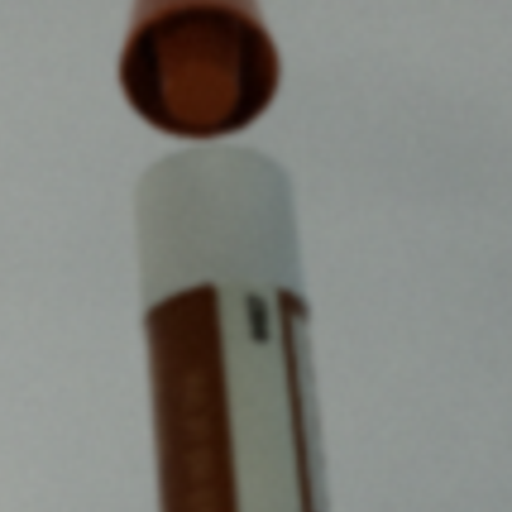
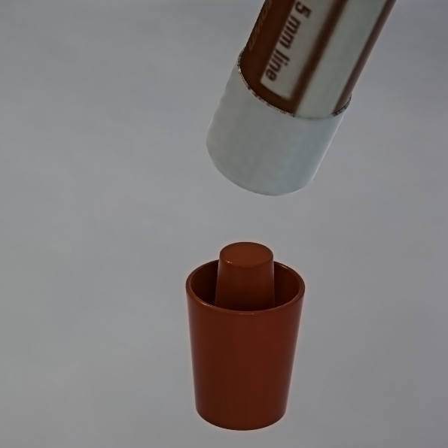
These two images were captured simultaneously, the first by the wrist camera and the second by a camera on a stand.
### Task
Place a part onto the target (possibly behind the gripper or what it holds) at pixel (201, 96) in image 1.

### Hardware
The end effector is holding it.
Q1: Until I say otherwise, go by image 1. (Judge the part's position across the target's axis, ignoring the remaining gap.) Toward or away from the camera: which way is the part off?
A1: Away from the camera

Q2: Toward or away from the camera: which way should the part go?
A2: Toward the camera

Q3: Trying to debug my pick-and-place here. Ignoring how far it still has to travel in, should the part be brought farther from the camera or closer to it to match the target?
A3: Closer

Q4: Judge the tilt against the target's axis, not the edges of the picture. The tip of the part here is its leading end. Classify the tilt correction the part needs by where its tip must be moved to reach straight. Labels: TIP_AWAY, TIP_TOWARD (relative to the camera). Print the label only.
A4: TIP_AWAY

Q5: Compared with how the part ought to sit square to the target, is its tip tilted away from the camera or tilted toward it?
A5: Toward it

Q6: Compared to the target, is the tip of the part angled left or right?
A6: Left.

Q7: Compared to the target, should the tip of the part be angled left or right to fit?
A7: Right.

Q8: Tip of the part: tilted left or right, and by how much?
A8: Left by 3°
